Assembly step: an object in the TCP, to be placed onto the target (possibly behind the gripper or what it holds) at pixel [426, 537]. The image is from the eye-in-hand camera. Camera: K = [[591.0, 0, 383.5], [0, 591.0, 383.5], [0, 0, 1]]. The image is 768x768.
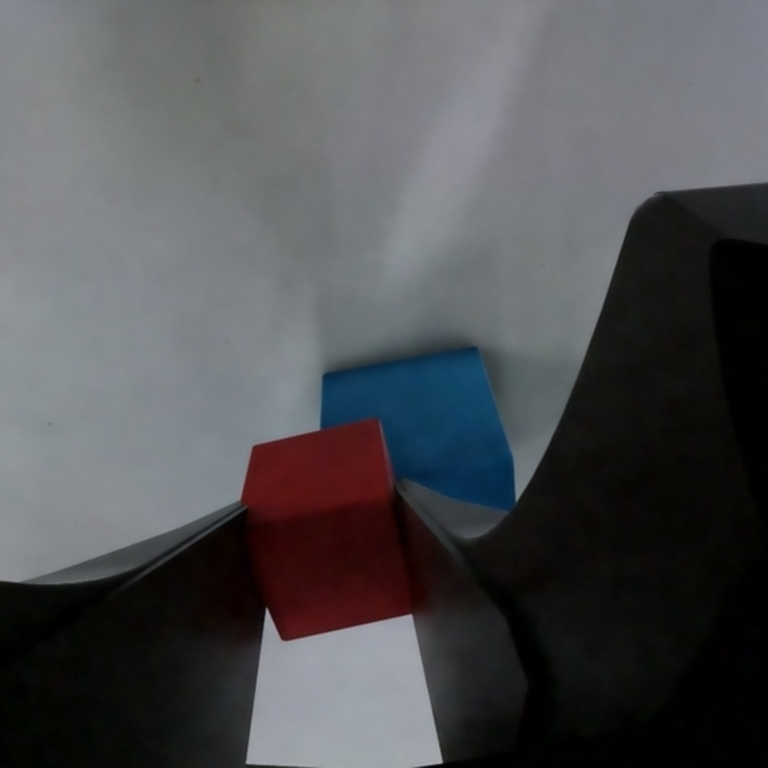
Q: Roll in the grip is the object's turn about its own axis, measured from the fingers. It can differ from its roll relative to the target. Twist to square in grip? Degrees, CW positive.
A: +9°

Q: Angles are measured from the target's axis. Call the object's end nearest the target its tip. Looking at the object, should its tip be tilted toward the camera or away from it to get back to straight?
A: toward

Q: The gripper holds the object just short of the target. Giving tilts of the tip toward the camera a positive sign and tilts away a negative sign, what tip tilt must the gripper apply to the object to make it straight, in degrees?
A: +11°

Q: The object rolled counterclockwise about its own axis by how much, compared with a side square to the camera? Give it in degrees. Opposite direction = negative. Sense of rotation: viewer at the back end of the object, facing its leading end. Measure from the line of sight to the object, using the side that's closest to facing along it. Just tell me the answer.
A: 15

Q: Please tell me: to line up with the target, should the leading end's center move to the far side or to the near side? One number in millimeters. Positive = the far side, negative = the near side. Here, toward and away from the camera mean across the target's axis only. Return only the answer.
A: 31

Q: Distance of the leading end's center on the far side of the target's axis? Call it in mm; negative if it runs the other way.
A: -31
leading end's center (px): (332, 483)
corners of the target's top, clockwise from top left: (314, 491), (514, 458), (521, 575), (355, 601)
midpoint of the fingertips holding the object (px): (325, 502)
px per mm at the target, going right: 3.7
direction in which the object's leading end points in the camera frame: [-0.07, -0.45, 0.89]
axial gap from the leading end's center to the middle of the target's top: 7 mm
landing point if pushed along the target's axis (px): (332, 461)
